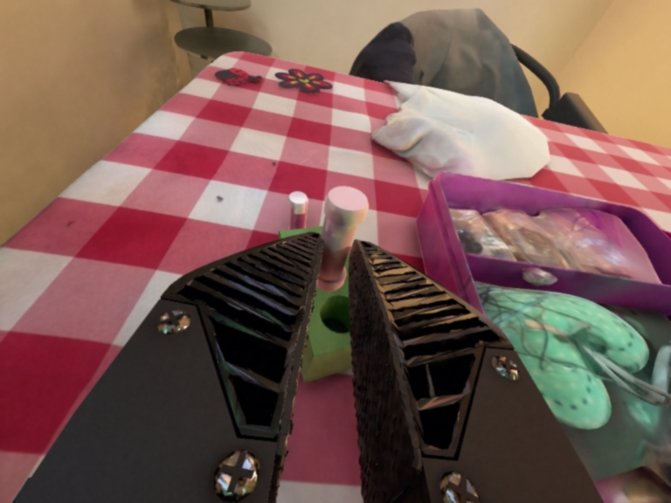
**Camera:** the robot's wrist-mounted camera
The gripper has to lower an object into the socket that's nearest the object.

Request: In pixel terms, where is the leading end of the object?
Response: [327, 279]
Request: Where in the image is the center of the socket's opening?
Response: [340, 313]
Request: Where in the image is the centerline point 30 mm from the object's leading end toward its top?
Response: [342, 222]
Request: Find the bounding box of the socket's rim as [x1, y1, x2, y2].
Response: [320, 295, 360, 333]
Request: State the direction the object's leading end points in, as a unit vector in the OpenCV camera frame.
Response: [-0.17, 0.67, 0.73]
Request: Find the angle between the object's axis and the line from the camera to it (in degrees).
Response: 37 degrees
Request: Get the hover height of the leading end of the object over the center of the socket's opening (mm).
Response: 19.0 mm
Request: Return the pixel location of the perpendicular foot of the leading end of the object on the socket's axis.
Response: [349, 291]
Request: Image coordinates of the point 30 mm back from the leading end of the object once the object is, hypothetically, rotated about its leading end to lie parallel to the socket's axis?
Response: [343, 226]
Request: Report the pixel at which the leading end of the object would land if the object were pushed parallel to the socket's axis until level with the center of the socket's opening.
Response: [321, 302]
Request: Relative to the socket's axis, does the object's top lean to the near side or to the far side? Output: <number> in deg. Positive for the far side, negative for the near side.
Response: 3
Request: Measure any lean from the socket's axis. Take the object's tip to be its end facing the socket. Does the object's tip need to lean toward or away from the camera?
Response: It needs to lean away from the camera.
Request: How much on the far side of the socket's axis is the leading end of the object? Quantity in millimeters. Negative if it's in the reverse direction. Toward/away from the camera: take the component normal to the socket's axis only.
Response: 1.7
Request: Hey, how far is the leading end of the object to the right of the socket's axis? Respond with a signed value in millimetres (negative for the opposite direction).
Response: -9.5
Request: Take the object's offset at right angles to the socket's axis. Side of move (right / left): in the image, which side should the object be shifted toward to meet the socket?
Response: Right
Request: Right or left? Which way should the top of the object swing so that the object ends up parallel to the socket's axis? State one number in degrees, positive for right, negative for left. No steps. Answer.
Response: 1
